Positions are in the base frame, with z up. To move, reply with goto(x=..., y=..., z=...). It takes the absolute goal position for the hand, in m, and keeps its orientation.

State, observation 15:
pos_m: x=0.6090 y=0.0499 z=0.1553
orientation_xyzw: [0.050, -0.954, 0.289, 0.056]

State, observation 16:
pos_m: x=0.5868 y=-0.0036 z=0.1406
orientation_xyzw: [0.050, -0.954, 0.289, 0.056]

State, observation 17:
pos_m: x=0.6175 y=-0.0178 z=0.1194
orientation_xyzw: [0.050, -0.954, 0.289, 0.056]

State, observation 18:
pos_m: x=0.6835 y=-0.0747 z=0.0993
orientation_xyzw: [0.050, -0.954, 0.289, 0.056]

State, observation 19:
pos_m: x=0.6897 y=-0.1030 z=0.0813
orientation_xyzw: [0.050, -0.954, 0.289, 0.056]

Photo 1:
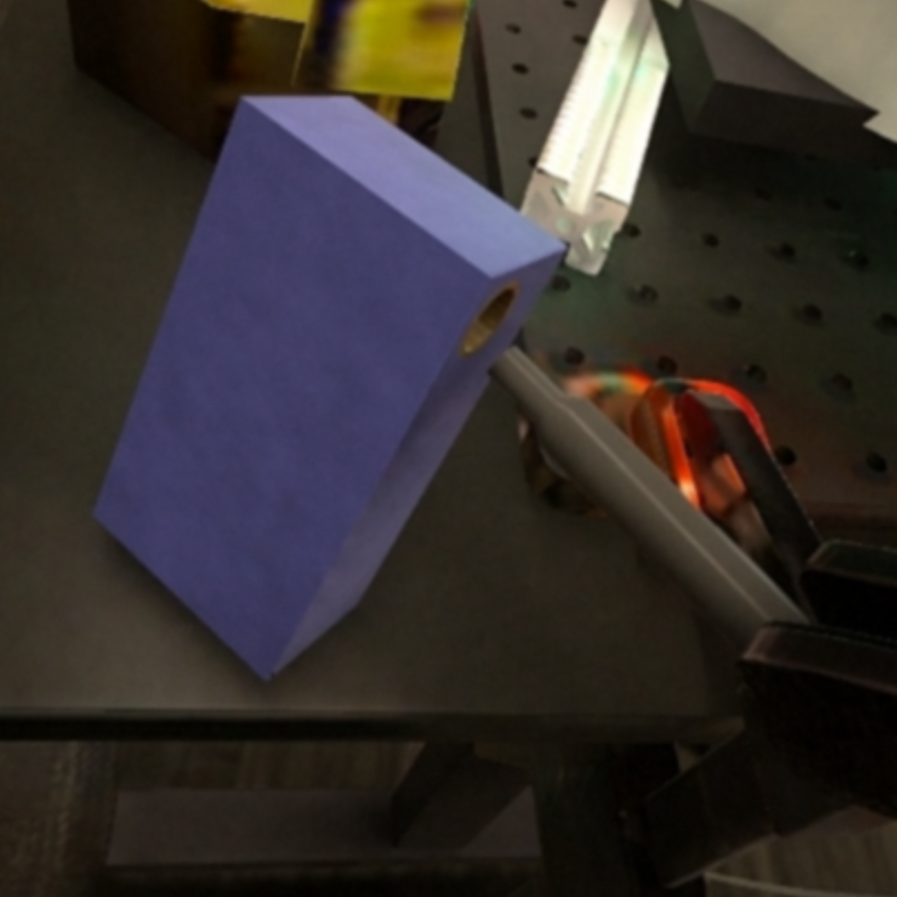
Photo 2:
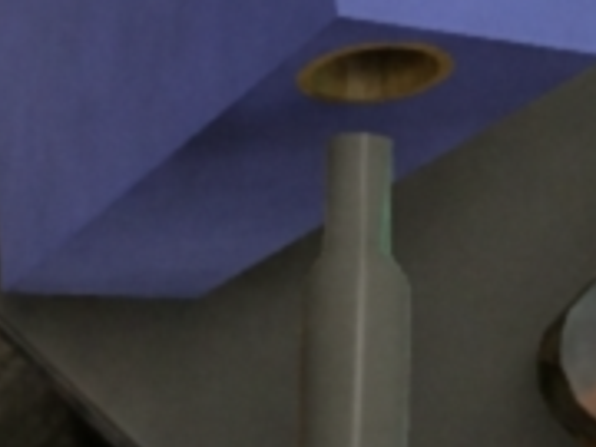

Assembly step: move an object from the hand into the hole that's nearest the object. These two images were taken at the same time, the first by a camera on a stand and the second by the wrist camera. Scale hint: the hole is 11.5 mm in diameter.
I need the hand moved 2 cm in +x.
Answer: goto(x=0.7097, y=-0.1030, z=0.0813)
